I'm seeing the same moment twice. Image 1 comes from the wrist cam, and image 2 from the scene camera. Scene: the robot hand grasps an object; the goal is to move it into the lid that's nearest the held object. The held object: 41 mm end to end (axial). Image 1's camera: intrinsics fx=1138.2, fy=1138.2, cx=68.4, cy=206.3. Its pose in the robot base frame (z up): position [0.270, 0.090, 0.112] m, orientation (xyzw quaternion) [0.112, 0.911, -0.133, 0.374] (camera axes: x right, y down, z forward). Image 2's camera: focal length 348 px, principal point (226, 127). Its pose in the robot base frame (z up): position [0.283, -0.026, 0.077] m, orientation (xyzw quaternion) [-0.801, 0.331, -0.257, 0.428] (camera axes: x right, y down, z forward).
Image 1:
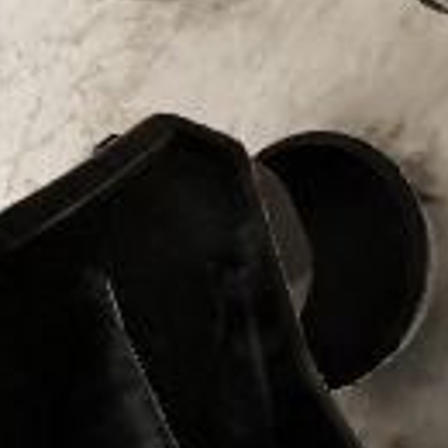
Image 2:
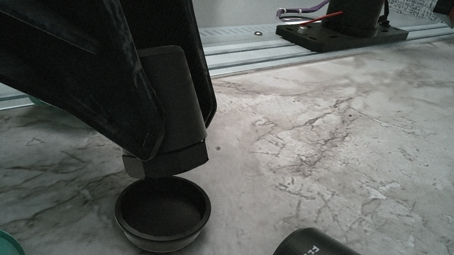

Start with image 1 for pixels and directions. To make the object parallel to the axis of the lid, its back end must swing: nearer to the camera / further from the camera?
Further
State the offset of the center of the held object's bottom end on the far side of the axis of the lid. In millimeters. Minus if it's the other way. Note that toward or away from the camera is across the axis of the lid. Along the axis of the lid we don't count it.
1.9
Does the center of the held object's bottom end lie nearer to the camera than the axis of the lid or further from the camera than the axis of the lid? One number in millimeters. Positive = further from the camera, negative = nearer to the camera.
1.9
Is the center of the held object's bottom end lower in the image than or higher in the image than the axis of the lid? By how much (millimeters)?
1.1 mm lower
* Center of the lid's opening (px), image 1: (301, 260)
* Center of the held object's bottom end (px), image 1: (207, 248)
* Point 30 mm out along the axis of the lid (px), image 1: (157, 228)
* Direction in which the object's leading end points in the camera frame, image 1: [0.63, -0.28, 0.72]
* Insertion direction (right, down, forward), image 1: [0.71, 0.16, 0.69]
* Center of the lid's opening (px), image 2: (164, 203)
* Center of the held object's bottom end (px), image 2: (170, 164)
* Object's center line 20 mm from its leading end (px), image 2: (158, 110)
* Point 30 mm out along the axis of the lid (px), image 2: (167, 138)
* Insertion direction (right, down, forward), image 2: [-0.13, 0.86, 0.50]
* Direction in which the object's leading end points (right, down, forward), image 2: [0.17, 0.97, 0.19]
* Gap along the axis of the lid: 17.9 mm
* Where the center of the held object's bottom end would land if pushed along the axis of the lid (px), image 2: (168, 201)
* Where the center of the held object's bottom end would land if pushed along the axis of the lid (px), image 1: (288, 265)
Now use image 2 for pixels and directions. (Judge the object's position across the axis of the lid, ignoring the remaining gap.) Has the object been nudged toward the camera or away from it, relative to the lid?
Away from it
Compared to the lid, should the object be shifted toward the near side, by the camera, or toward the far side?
Toward the near side, 1.6 mm.
